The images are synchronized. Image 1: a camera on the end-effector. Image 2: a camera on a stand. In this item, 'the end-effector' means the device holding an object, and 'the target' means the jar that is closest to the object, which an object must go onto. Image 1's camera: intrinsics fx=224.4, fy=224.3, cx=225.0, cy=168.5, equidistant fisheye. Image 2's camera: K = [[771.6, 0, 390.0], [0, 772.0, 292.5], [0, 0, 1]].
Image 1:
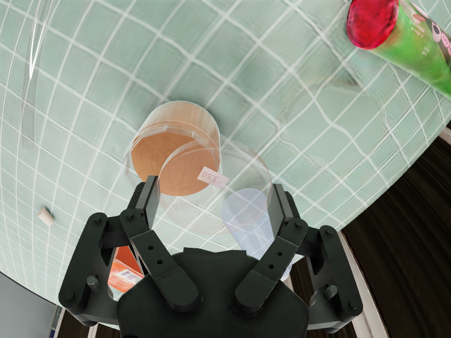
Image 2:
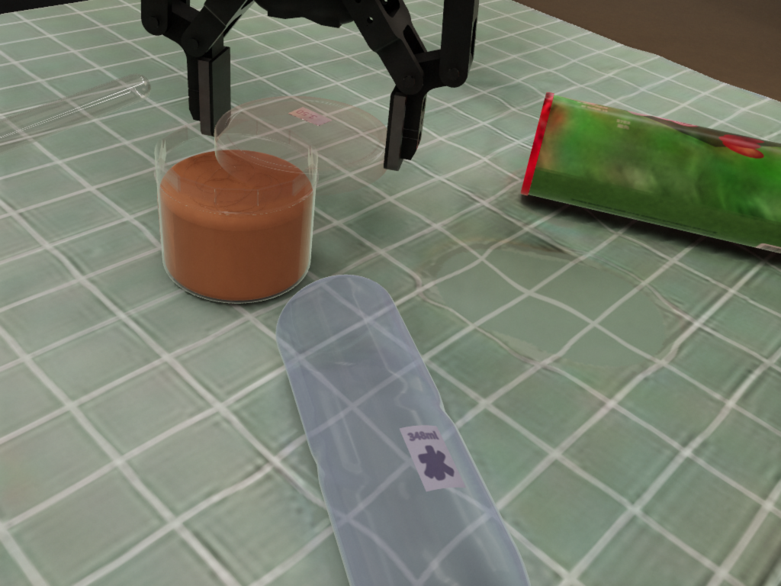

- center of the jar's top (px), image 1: (170, 175)
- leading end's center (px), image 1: (214, 188)
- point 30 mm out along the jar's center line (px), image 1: (164, 201)
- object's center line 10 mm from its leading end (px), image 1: (214, 197)
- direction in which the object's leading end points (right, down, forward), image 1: [-0.03, -0.55, 0.84]
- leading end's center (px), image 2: (303, 151)
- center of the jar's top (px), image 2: (238, 151)
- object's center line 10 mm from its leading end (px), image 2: (304, 132)
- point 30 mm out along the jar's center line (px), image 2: (238, 94)
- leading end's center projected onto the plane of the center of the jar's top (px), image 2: (302, 168)
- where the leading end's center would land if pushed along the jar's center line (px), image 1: (214, 181)
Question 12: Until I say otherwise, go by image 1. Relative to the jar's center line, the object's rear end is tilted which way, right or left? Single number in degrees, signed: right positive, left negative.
-1
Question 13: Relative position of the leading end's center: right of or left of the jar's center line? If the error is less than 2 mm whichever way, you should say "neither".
right
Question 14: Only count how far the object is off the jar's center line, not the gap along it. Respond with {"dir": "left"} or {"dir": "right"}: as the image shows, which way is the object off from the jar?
{"dir": "right"}
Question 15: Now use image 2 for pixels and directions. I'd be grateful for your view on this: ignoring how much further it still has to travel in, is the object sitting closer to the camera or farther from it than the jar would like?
closer
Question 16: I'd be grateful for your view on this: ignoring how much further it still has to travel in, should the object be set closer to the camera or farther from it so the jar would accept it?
farther
